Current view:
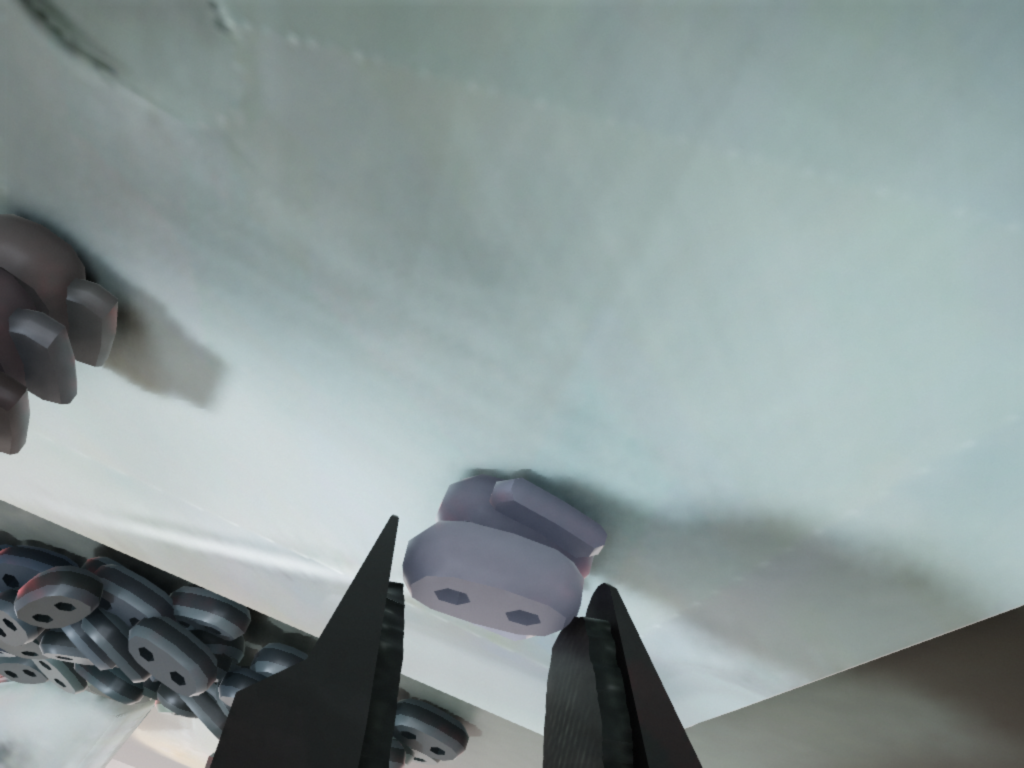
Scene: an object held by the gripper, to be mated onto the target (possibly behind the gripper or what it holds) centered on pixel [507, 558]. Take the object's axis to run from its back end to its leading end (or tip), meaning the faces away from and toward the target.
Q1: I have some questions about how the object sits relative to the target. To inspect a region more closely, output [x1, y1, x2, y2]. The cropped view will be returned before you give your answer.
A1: [390, 430, 650, 690]
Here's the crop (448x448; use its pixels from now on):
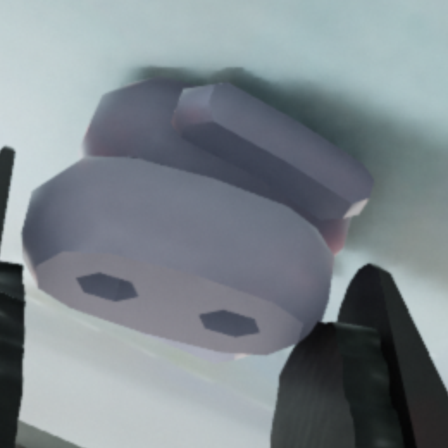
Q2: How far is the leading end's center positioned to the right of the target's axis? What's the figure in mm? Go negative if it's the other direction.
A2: -1.3
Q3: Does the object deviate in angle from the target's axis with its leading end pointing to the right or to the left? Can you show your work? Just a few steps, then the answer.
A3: Leading end at x=186, y=211
10 mm back along its center line: x=161, y=344
If it were straight, that would be at x=142, y=339
The difference has a component of 19.8 px to the right
At about 14.73 px/mm, that's 19.8 / 14.73 = 1.3 mm
Its back end leans asin(1.3 / 10) = 7° that way, so its leading end points to the left
=> left
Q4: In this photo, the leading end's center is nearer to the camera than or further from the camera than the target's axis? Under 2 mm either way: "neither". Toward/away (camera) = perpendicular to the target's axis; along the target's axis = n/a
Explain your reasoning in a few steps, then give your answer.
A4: Leading end at x=186, y=211, target at x=202, y=222
Gap along the axis ≈ 2.6 mm
Pushed straight on, it lands at x=197, y=180
Its miss has a component of 37.8 px nearer to the camera
Scale that way ≈ 5.85 px/mm
Offset = 37.8 / 5.85 = 6.5 mm
=> nearer
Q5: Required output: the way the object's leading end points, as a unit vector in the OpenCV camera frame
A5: [0.16, -0.79, 0.60]
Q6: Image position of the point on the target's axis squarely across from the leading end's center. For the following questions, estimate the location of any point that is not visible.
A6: x=191, y=252
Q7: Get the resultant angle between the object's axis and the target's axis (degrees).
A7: 8
